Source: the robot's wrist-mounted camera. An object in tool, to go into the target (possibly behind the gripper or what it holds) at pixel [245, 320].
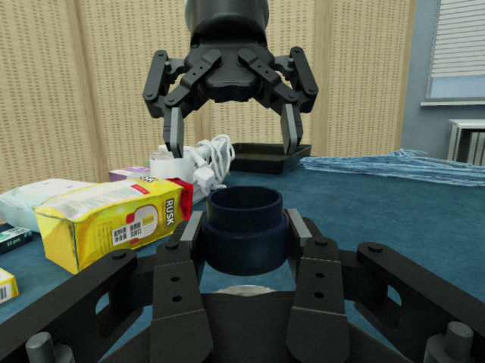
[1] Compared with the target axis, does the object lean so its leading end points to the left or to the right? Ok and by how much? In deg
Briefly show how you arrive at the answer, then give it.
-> Leading end at [246, 254]
30 mm back along its center line: [244, 198]
If it were straight, that would be at [244, 197]
The difference has a component of 0.1 px to the right
At about 2.11 px/mm, that's 0.1 / 2.11 = 0.0 mm
Its rear end leans asin(0.0 / 30) = 0° that way
So: 0°
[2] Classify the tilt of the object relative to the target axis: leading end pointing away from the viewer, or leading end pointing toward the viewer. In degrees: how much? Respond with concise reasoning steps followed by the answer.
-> If it were straight, the object would be seen about 61° from end-on
It's seen about 60° from end-on
Its rear end leans 61 - 60 = 1° toward the viewer, so its leading end points away from the viewer
So: away, 1°
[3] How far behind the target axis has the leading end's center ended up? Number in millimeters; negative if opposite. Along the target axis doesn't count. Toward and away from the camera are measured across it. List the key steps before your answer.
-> Leading end at [246, 254], target at [245, 320]
Gap along the axis ≈ 21.5 mm
Pushed straight in, it lands at [247, 291]
Its miss has a component of 29.1 px away from the viewer
Scale that way ≈ 1.38 px/mm
Offset = 29.1 / 1.38 = 21.1 mm
So: 21.1
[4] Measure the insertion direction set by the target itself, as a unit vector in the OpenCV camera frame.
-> [0.03, 0.96, 0.26]
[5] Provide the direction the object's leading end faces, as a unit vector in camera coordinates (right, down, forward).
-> [0.03, 0.96, 0.28]
